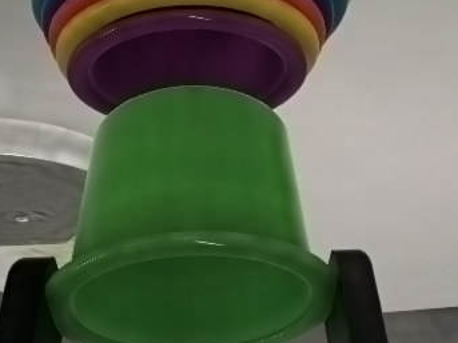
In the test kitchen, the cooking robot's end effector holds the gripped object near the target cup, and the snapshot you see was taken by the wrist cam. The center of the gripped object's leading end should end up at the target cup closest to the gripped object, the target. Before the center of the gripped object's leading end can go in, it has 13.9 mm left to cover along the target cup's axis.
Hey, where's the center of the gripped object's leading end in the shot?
[191, 138]
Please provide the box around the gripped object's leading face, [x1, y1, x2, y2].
[98, 80, 283, 186]
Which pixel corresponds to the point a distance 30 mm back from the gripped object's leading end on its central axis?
[192, 274]
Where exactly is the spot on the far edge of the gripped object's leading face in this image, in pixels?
[192, 186]
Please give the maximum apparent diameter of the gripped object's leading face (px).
185 px
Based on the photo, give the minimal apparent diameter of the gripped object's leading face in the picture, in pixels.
105 px
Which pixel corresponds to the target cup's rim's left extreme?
[87, 85]
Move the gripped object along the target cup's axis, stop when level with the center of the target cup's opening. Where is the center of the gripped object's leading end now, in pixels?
[191, 82]
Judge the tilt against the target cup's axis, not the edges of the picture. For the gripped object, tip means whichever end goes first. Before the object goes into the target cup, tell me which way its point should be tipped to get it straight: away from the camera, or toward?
Toward
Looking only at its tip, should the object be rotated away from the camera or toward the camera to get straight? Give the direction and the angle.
Toward the camera, 11°
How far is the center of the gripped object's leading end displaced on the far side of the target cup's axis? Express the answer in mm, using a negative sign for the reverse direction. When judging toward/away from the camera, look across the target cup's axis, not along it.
-0.2
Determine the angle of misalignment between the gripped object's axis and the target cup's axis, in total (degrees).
11 deg
